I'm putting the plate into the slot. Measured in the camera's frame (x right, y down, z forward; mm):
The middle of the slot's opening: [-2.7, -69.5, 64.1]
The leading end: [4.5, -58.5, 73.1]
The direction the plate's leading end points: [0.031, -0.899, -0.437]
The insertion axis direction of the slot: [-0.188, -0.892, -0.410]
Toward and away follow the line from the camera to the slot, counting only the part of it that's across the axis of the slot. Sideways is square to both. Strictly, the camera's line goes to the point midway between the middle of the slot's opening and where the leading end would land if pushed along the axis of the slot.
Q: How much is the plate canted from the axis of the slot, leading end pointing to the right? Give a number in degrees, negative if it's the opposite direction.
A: 12.6
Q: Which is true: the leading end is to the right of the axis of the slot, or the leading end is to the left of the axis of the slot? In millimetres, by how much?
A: 4 mm right
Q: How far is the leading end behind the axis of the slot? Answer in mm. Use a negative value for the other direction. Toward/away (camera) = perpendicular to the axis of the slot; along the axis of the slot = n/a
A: 4
